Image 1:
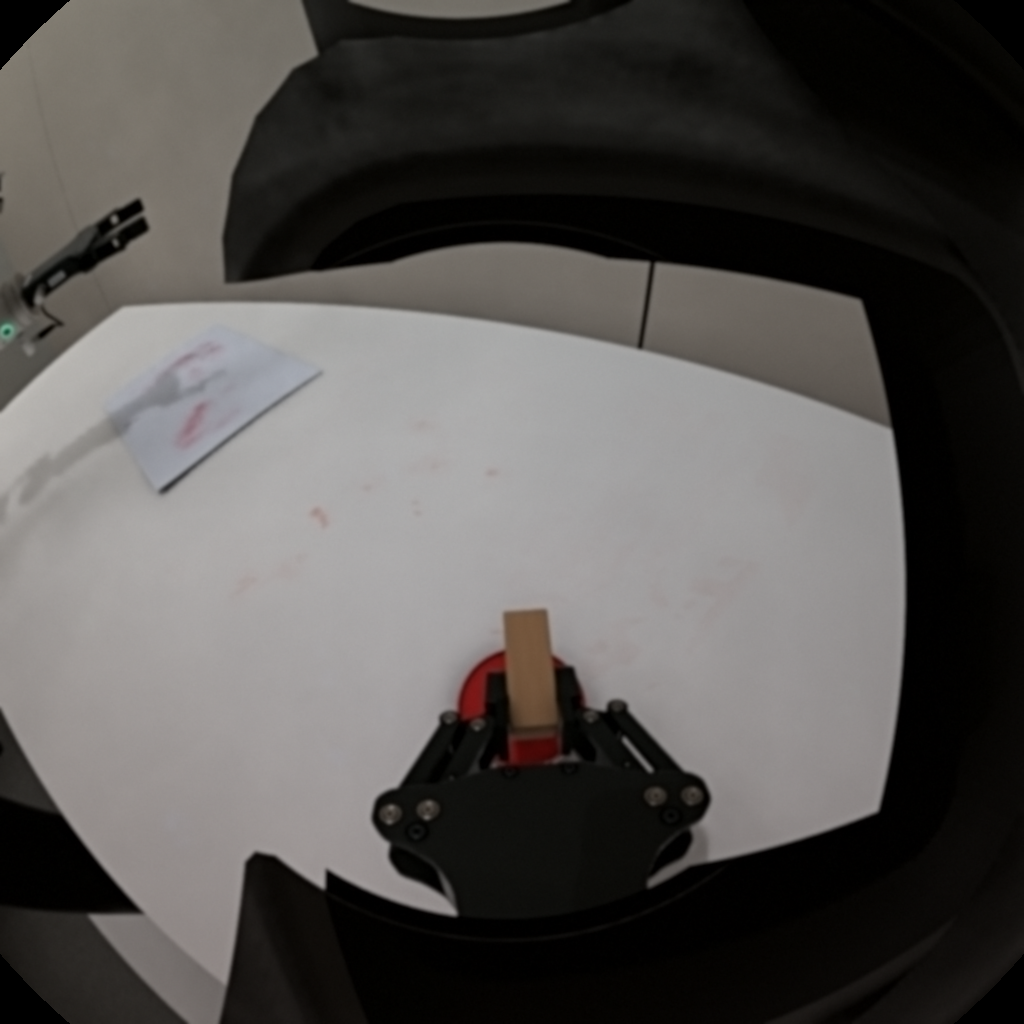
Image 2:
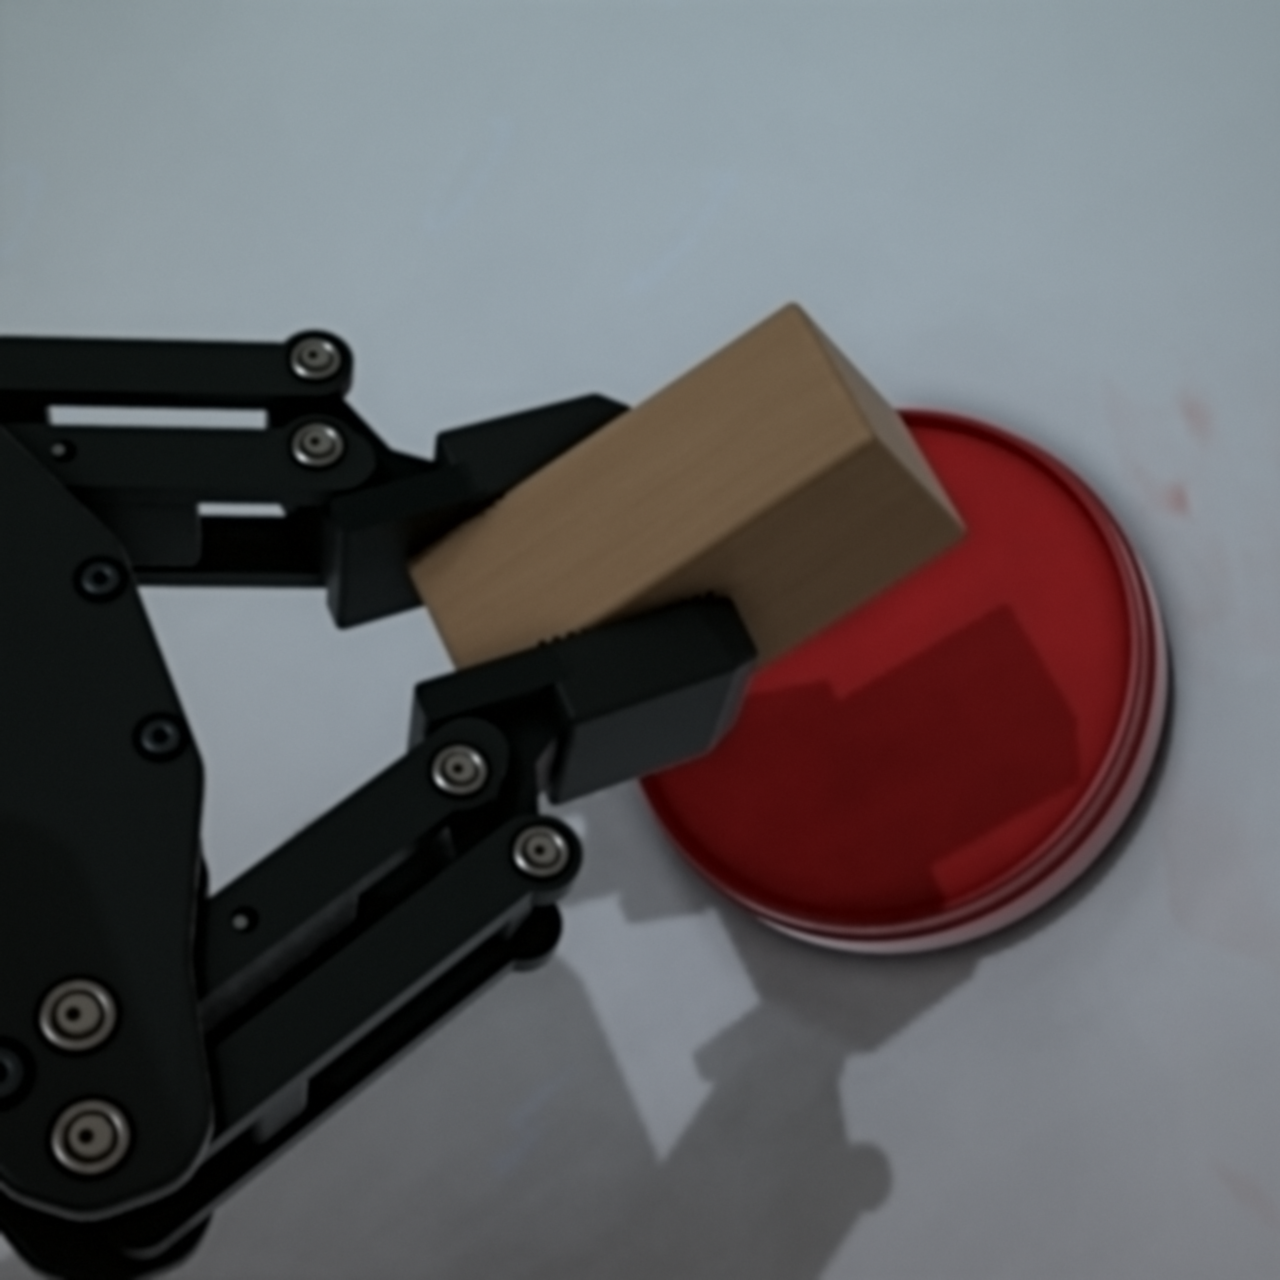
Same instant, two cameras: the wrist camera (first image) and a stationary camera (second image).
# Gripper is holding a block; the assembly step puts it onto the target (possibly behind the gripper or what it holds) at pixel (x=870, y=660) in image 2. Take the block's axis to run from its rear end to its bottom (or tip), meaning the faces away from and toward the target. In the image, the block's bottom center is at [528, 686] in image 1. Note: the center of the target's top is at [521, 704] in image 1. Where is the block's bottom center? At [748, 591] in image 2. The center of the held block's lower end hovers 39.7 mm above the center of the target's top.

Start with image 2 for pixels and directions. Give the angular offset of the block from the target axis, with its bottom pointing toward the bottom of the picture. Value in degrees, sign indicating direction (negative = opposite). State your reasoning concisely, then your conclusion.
Bottom at [748, 591]
20 mm back along its center line: [670, 532]
If it were straight, that would be at [679, 527]
The difference has a component of 4.0 px toward the bottom of the picture
At about 9.89 px/mm, that's 4.0 / 9.89 = 0.4 mm
Its rear end leans asin(0.4 / 20) = 1° that way, so its bottom points toward the top of the picture
=> -1

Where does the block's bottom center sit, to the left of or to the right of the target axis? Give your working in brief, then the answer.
Bottom at [748, 591], target at [870, 660]
Gap along the axis ≈ 39.7 mm
Pushed straight on, it lands at [859, 695]
Its miss has a component of 12.3 px to the left
Scale that way ≈ 8.31 px/mm
Offset = 12.3 / 8.31 = 1.5 mm
=> Left

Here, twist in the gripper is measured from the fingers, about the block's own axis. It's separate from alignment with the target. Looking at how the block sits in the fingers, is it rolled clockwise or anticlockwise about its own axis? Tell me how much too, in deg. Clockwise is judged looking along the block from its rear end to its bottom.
Anticlockwise, 1 degree

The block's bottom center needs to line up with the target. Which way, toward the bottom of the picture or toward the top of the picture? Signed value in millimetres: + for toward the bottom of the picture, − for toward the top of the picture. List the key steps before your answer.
Bottom at [748, 591], target at [870, 660]
Gap along the axis ≈ 39.7 mm
Pushed straight on, it lands at [859, 695]
Its miss has a component of 33.9 px toward the bottom of the picture
Scale that way ≈ 8.2 px/mm
Offset = 33.9 / 8.2 = 4.1 mm
=> -4.1

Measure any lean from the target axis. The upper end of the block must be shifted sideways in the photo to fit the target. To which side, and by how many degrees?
Right, 3°

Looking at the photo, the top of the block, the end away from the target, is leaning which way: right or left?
left

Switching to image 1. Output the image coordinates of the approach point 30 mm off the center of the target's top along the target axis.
[521, 686]

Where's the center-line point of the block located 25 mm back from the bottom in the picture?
[529, 669]

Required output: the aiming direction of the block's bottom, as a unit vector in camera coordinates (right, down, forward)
[0.02, 0.59, 0.80]

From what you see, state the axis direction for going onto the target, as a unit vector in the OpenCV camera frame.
[0.02, 0.63, 0.78]

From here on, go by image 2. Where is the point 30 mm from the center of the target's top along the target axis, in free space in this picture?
[790, 581]

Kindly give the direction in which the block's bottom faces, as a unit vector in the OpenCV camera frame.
[0.41, 0.26, 0.88]

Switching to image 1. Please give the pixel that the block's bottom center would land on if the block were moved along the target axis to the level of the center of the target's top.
[528, 710]

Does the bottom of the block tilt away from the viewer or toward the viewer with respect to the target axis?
Away

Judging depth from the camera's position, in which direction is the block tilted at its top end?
Toward the camera's position
